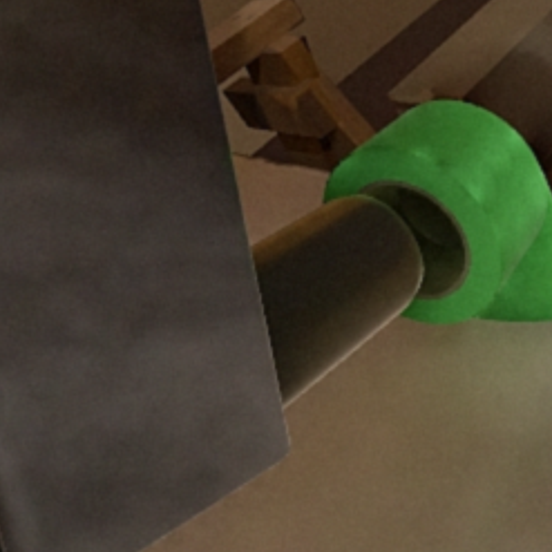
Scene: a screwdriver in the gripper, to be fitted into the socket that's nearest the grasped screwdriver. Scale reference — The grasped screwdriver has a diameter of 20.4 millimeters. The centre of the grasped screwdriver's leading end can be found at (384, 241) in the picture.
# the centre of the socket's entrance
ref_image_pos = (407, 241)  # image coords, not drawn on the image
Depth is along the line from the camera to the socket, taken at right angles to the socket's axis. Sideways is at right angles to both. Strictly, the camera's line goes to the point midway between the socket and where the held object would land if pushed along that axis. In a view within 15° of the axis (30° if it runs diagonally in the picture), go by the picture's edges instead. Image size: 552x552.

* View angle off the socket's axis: 45.3°
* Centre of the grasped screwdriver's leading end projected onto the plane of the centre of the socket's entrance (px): (394, 232)
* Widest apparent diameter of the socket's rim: 129 px
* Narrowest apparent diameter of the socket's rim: 91 px
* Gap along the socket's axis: 3.2 mm
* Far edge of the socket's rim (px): (376, 272)
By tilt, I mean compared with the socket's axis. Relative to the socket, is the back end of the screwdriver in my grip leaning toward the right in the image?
No
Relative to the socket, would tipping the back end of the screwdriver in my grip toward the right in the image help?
Yes
